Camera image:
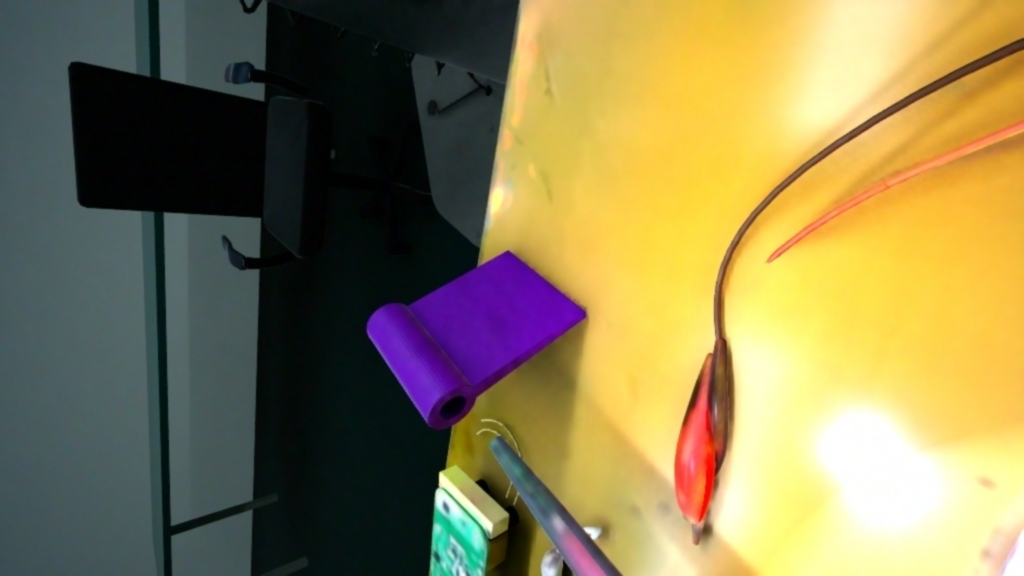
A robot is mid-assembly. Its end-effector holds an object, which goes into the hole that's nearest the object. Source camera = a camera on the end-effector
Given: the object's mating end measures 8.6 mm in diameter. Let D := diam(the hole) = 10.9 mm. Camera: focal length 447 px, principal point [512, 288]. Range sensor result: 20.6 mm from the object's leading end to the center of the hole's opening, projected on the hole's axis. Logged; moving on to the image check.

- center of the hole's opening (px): [452, 408]
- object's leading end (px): [495, 441]
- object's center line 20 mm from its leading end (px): [534, 492]
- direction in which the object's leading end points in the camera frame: [-0.61, -0.59, 0.53]
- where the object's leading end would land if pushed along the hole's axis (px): [461, 398]
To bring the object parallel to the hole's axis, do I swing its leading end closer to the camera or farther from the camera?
farther
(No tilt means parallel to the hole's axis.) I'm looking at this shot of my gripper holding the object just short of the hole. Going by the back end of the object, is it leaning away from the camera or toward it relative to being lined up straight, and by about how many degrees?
Away from the camera, 7°
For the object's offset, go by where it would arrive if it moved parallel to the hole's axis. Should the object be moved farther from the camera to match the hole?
Yes
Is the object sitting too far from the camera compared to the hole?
No
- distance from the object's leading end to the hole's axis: 5 mm
